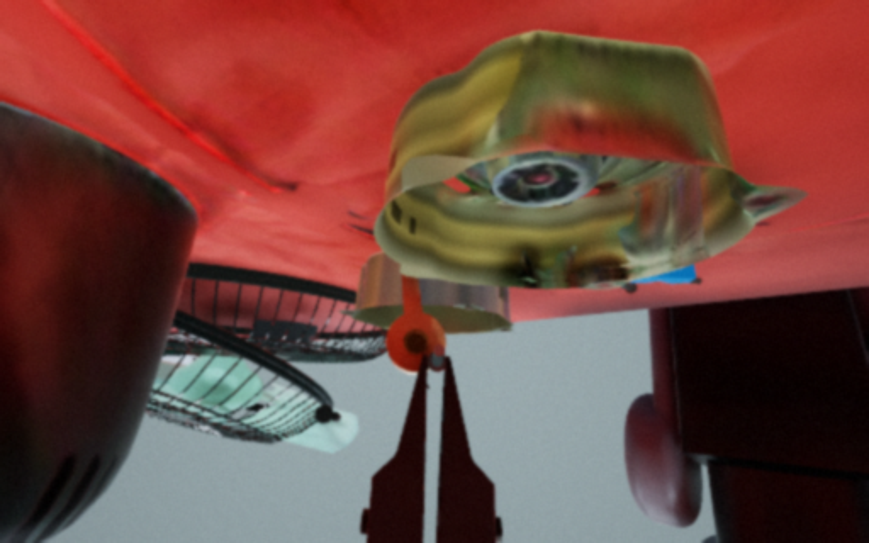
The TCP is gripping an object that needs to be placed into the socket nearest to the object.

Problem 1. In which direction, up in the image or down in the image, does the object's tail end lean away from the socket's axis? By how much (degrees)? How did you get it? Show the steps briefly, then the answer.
Leading end at (436, 362)
10 mm back along its center line: (438, 356)
If it were straight, that would be at (439, 360)
The difference has a component of 4.2 px up in the image
At about 3.48 px/mm, that's 4.2 / 3.48 = 1.2 mm
Its tail end leans asin(1.2 / 10) = 7° that way, so its leading end points down in the image
Final answer: 7 degrees up
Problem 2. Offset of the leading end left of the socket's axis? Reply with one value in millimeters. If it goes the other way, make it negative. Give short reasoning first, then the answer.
Leading end at (436, 362), socket at (416, 341)
Gap along the axis ≈ 0.7 mm
Pushed straight in, it lands at (436, 363)
Its miss has a component of 20.8 px right
Scale that way ≈ 3.12 px/mm
Offset = 20.8 / 3.12 = 6.7 mm
Final answer: -6.7
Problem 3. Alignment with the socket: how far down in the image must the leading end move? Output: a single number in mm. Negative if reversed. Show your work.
Leading end at (436, 362), socket at (416, 341)
Gap along the axis ≈ 0.7 mm
Pushed straight in, it lands at (436, 363)
Its miss has a component of 21.7 px down in the image
Scale that way ≈ 3.17 px/mm
Offset = 21.7 / 3.17 = 6.8 mm
Final answer: -6.8
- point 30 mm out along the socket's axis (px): (418, 326)
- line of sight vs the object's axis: 11 degrees
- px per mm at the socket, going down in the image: 3.1
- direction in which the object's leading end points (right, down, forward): [-0.03, 0.40, 0.92]
